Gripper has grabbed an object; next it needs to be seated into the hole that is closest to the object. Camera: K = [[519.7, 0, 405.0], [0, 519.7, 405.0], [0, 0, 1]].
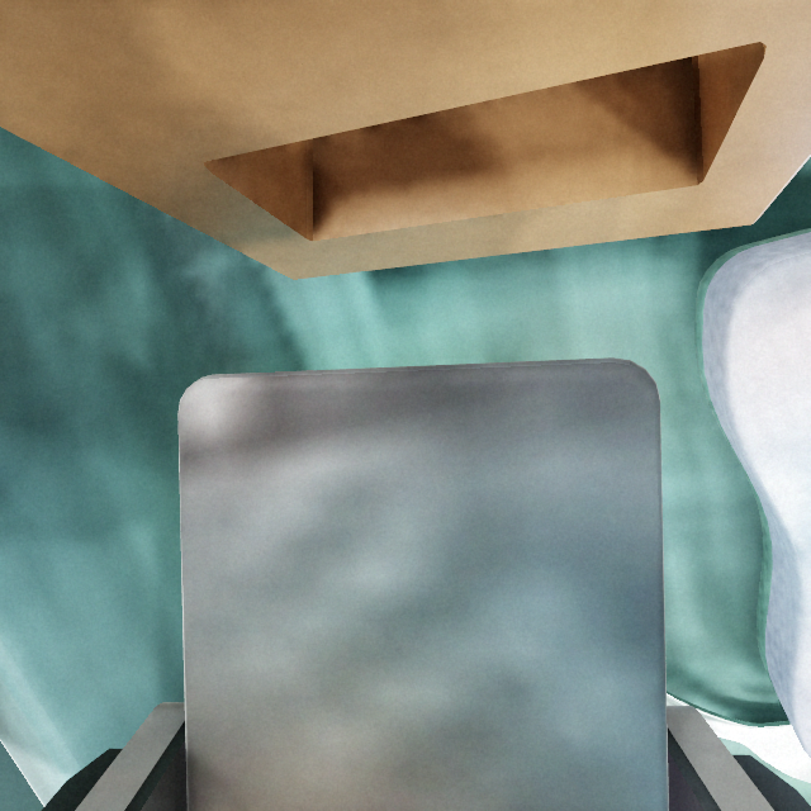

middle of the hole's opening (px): (463, 174)
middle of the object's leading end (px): (414, 372)
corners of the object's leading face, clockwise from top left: (179, 374), (651, 354), (621, 370), (281, 382)
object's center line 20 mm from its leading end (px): (417, 534)
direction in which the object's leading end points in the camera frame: [-0.02, -1.00, 0.00]
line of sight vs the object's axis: 86°
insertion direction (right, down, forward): [-0.01, -1.00, 0.05]
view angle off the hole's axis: 63°
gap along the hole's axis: 22.5 mm
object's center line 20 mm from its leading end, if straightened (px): (416, 536)
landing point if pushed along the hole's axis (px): (411, 194)
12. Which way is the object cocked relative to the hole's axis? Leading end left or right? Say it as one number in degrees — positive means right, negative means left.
0
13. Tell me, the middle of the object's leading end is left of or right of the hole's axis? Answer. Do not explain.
left
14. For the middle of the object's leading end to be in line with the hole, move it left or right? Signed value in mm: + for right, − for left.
6.3
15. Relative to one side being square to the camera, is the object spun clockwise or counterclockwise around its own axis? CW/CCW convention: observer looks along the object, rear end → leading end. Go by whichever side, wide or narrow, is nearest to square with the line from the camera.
counterclockwise
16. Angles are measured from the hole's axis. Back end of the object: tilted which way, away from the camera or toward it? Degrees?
Away from the camera, 3°
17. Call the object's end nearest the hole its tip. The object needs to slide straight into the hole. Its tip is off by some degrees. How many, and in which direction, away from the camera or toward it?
3 degrees, toward the camera.
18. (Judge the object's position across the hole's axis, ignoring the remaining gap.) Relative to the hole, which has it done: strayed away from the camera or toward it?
away
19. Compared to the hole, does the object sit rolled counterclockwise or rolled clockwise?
clockwise
